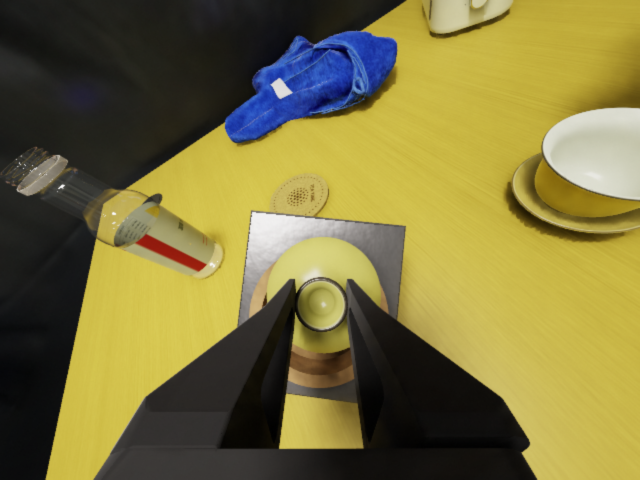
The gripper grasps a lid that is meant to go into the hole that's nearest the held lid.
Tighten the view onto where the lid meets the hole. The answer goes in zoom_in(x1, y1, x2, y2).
zoom_in(180, 140, 480, 440)
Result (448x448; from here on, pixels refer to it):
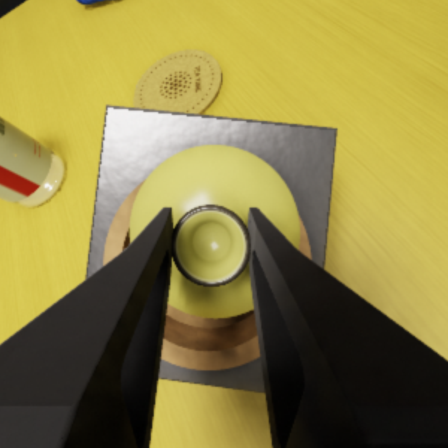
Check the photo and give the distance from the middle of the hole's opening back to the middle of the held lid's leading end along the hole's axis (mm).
1.4 mm
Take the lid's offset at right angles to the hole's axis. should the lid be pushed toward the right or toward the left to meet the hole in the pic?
toward the left
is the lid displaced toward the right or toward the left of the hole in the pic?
toward the right
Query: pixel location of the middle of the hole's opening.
[206, 263]
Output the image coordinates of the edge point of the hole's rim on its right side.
[292, 264]
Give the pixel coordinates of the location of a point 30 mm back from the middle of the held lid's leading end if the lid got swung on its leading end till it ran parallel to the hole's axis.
[211, 247]
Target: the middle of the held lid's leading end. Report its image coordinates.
[213, 229]
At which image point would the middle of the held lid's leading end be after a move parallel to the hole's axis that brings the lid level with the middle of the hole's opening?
[213, 228]
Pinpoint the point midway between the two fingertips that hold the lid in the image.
[210, 220]
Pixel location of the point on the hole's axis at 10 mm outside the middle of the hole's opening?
[205, 271]
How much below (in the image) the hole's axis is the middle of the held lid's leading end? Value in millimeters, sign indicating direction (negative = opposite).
-15.7
